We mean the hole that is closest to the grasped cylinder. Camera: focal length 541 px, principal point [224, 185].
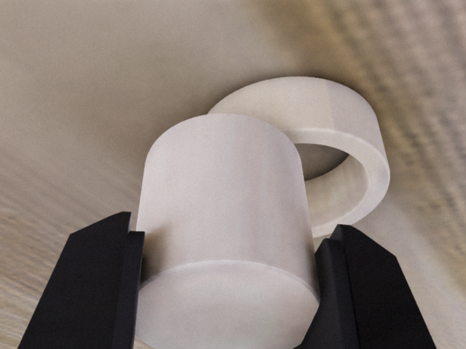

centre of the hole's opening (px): [292, 194]
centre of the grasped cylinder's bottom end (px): [223, 174]
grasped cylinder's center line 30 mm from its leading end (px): [224, 315]
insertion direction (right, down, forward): [-0.02, -0.81, 0.59]
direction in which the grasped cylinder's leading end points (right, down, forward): [-0.01, -0.72, 0.70]
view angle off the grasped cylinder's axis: 45 degrees
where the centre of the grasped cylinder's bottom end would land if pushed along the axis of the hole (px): [222, 149]

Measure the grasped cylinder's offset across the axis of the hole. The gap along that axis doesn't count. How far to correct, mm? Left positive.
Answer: -13.5 mm

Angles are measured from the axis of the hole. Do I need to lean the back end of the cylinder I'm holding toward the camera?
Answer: No.

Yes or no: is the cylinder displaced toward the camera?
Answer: Yes

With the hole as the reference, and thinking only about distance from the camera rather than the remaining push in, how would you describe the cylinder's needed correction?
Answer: Further from the camera
